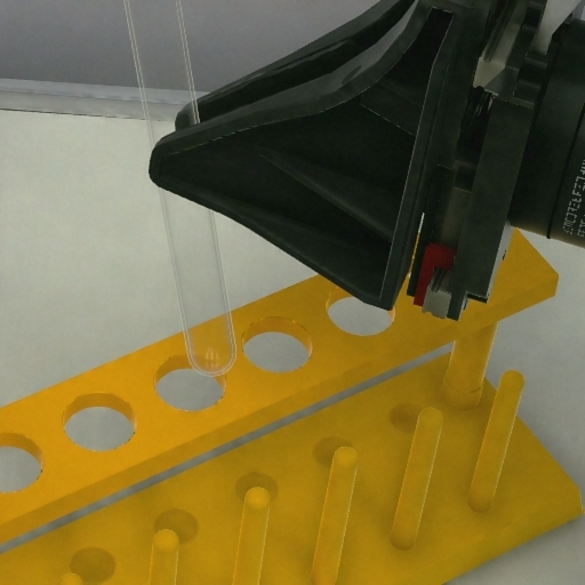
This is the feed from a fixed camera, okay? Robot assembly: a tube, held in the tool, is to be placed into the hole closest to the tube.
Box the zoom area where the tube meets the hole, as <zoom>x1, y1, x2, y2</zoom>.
<zoom>60, 170, 350, 460</zoom>
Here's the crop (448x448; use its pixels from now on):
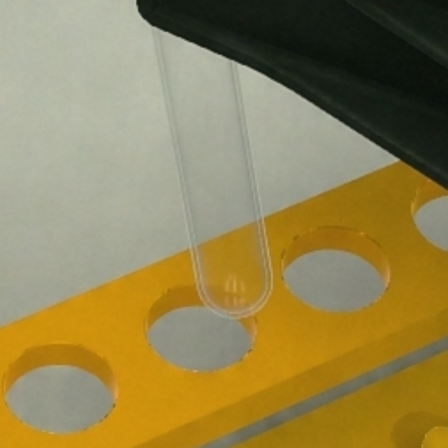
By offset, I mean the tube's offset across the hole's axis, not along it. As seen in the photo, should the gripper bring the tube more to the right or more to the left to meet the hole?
It should bring it more to the left.
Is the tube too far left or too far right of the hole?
right
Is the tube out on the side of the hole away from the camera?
No
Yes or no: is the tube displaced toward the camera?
Yes
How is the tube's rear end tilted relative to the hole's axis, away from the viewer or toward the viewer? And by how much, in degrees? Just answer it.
away, 11 degrees
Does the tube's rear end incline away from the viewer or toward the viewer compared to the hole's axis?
away
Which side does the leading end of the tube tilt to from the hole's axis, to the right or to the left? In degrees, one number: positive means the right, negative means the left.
12
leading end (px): (239,310)
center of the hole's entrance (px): (200,326)
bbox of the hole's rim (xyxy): [145, 283, 255, 370]
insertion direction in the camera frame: [-0.10, 0.65, 0.75]
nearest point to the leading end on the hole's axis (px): (203,295)
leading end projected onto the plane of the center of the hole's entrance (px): (236,340)
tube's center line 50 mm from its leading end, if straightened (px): (258,141)
